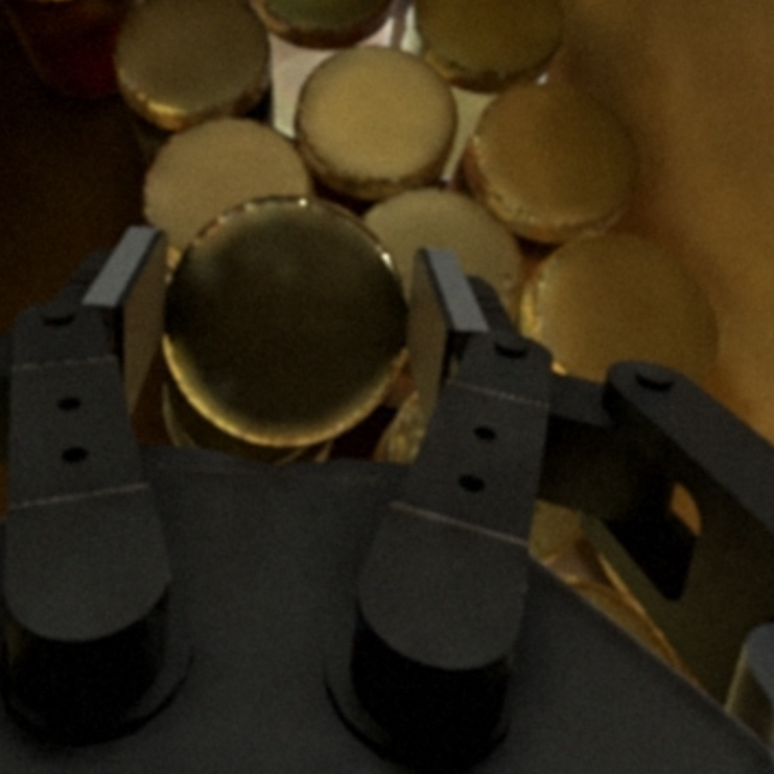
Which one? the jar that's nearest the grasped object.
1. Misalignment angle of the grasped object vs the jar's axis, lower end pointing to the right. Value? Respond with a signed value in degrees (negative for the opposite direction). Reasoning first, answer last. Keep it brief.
Lower end at [286, 314]
10 mm back along its center line: [285, 321]
If it were straight, that would be at [285, 300]
The difference has a component of 0.3 px to the left
At about 4.99 px/mm, that's 0.3 / 4.99 = 0.1 mm
Its top leans asin(0.1 / 10) = 1° that way, so its lower end points to the right
Answer: 1
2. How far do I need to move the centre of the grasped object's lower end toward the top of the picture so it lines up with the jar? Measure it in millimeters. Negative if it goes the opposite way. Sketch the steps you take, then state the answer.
Lower end at [286, 314], jar at [249, 375]
Gap along the axis ≈ 43.6 mm
Pushed straight on, it lands at [286, 363]
Its miss has a component of 11.7 px toward the top of the picture
Scale that way ≈ 3.83 px/mm
Offset = 11.7 / 3.83 = 3.1 mm
Answer: -3.1
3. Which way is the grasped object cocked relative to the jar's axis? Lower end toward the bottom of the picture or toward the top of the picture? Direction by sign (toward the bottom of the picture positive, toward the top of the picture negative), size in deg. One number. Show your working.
Lower end at [286, 314]
10 mm back along its center line: [285, 321]
If it were straight, that would be at [285, 300]
The difference has a component of 19.5 px toward the bottom of the picture
At about 4.83 px/mm, that's 19.5 / 4.83 = 4.0 mm
Its top leans asin(4.0 / 10) = 24° that way, so its lower end points toward the top of the picture
Answer: -24
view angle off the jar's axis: 13°
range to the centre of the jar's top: 21.2 cm
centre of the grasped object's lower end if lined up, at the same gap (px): [240, 328]
